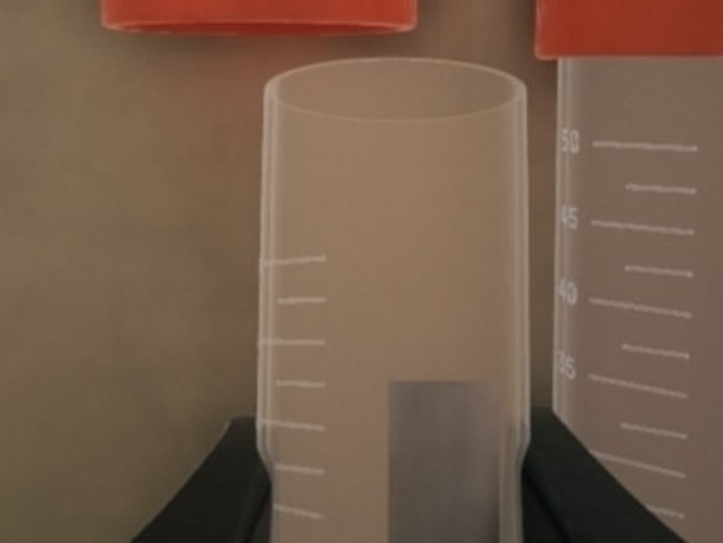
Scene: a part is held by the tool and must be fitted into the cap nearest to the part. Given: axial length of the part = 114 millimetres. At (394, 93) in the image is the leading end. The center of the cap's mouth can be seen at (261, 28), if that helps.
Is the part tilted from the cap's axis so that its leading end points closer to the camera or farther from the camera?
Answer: farther

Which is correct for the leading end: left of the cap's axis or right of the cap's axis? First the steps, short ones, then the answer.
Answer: Leading end at (394, 93), cap at (261, 28)
Gap along the axis ≈ 7.3 mm
Pushed straight in, it lands at (395, 29)
Its miss has a component of 133.8 px right
Scale that way ≈ 8.8 px/mm
Offset = 133.8 / 8.8 = 15.2 mm
So: right

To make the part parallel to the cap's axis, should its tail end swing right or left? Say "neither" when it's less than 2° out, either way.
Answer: neither

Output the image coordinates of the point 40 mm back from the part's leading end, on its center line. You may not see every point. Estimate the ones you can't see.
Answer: (392, 453)

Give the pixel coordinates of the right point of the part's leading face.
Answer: (523, 96)

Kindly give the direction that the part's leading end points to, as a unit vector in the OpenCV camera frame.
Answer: [0.01, -0.99, 0.17]
